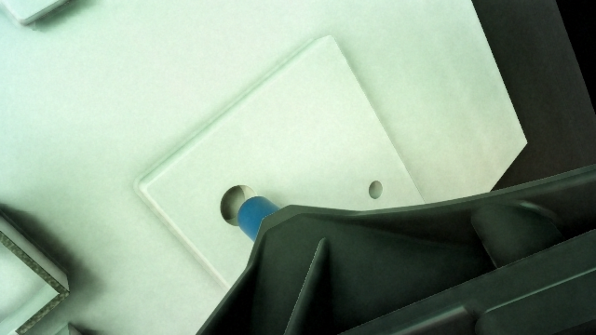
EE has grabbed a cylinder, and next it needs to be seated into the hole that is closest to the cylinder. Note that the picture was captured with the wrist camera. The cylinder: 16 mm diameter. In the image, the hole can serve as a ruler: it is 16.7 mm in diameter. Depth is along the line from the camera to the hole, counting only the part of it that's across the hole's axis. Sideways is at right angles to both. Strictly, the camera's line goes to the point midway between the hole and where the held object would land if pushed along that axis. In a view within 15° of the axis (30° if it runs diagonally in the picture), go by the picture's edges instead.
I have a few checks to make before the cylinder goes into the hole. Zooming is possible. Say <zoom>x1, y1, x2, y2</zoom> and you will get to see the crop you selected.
<zoom>200, 140, 300, 240</zoom>
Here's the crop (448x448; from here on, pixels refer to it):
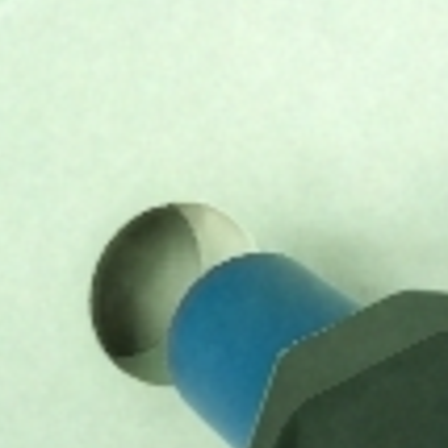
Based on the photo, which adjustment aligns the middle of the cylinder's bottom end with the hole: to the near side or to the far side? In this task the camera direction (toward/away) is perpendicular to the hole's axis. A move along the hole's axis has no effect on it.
Near side
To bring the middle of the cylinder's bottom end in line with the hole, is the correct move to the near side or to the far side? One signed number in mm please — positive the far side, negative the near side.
-3.7
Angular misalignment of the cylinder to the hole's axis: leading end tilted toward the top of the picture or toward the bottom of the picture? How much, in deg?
8 degrees up
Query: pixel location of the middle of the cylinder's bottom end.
(251, 338)
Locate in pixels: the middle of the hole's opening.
(179, 294)
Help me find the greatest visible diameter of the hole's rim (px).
186
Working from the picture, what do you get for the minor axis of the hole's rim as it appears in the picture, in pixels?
168
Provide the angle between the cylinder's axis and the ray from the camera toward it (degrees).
28
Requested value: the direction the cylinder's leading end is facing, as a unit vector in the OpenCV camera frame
[-0.45, -0.19, 0.87]
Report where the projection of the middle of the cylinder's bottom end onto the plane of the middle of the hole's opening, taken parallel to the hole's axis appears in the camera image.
(208, 321)
